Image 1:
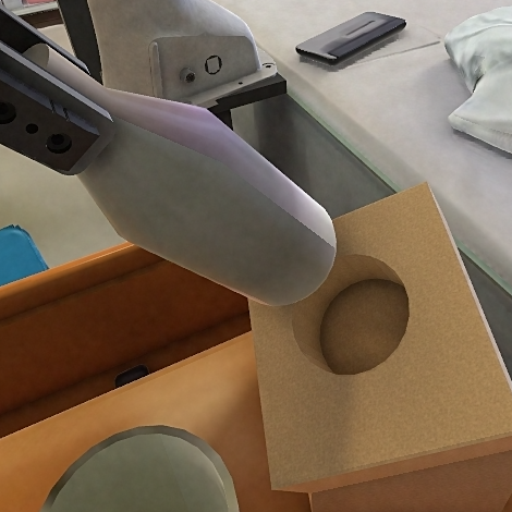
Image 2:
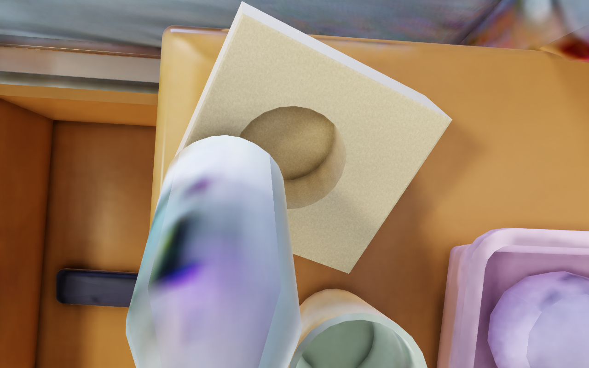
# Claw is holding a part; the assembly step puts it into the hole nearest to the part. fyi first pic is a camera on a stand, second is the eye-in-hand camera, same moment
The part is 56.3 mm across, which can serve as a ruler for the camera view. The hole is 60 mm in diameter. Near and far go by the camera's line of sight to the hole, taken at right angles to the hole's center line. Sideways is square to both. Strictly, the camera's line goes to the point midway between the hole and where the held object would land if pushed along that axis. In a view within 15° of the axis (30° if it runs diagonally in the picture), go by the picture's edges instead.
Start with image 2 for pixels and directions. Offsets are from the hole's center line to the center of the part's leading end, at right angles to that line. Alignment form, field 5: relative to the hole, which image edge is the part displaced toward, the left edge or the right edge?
Left edge

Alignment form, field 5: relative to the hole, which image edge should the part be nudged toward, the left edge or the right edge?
Right edge

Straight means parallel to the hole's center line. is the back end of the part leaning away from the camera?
yes

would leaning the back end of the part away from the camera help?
no

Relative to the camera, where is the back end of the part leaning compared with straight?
Away from the camera
